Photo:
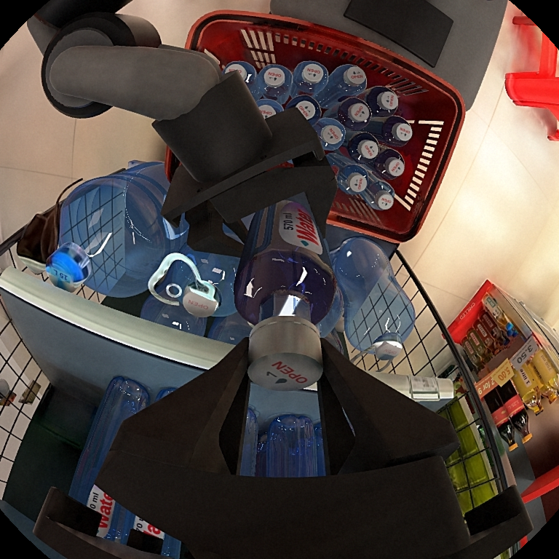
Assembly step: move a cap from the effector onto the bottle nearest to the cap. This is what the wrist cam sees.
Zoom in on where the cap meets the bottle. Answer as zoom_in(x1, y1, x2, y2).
zoom_in(220, 280, 320, 380)
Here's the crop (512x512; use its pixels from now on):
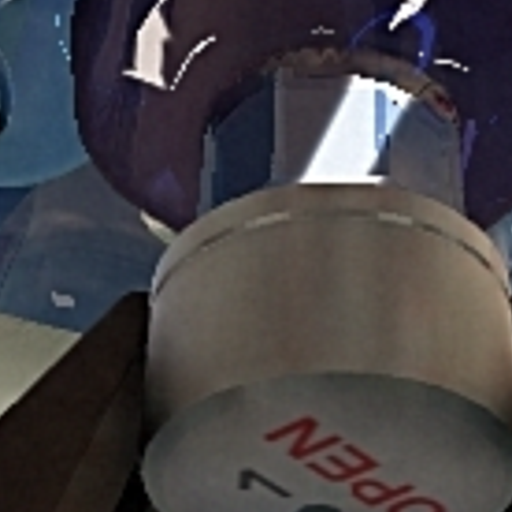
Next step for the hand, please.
Move the cap 2.0 mm further from the camera. Then push it straight on.
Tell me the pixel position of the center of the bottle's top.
[332, 274]
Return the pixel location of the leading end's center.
[330, 303]
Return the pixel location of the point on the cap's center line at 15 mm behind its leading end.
[332, 443]
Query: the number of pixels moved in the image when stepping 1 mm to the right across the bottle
10.6
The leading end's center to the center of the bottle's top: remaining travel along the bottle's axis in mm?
5.4 mm
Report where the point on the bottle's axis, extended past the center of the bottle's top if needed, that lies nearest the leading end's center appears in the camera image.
[332, 318]
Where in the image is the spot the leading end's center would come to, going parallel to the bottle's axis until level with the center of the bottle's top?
[330, 259]
